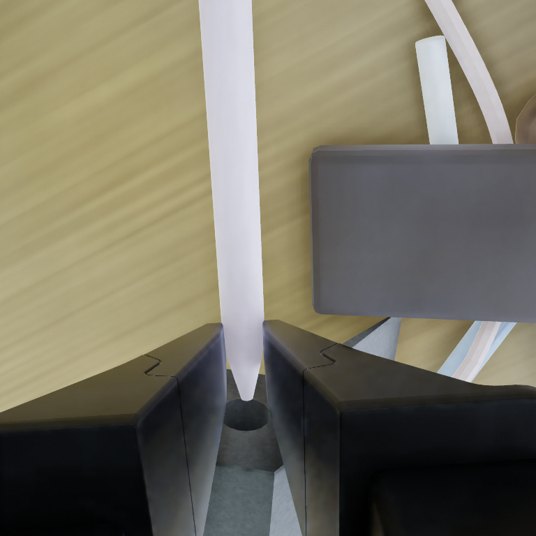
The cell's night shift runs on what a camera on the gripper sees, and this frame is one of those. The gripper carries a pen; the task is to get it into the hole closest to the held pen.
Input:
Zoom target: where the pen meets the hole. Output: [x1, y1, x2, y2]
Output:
[140, 270, 340, 470]
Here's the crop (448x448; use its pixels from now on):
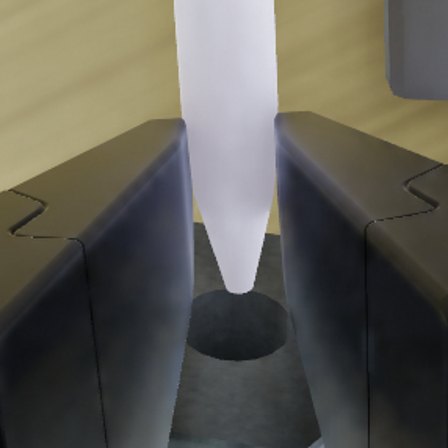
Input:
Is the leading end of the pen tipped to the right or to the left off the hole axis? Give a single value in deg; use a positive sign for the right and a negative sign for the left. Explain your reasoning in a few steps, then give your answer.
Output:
Leading end at (239,285)
30 mm back along its center line: (226,37)
If it were straight, that would be at (253,41)
The difference has a component of 27.3 px to the left
At about 9.89 px/mm, that's 27.3 / 9.89 = 2.8 mm
Its tail end leans asin(2.8 / 30) = 5° that way, so its leading end points to the right
So: 5
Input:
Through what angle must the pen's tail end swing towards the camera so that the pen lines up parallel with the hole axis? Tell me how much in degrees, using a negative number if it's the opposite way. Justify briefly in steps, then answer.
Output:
Leading end at (239,285)
30 mm back along its center line: (226,37)
If it were straight, that would be at (253,41)
The difference has a component of 3.5 px further from the camera
At about 4.42 px/mm, that's 3.5 / 4.42 = 0.8 mm
Its tail end leans asin(0.8 / 30) = 2° that way, so its leading end points nearer to the camera
So: 2
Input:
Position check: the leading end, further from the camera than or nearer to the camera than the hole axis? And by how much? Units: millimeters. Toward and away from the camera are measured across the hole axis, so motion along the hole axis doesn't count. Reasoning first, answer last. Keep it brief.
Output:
Leading end at (239,285), hole at (234,323)
Gap along the axis ≈ 2.2 mm
Pushed straight in, it lands at (238,302)
Its miss has a component of 21.4 px further from the camera
Scale that way ≈ 5.72 px/mm
Offset = 21.4 / 5.72 = 3.7 mm
So: 3.7 mm further
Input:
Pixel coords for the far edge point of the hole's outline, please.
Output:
(236,288)
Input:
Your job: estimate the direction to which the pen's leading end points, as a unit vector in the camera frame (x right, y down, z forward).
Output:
[0.03, 0.92, 0.39]
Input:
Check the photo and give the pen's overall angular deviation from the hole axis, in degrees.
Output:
5
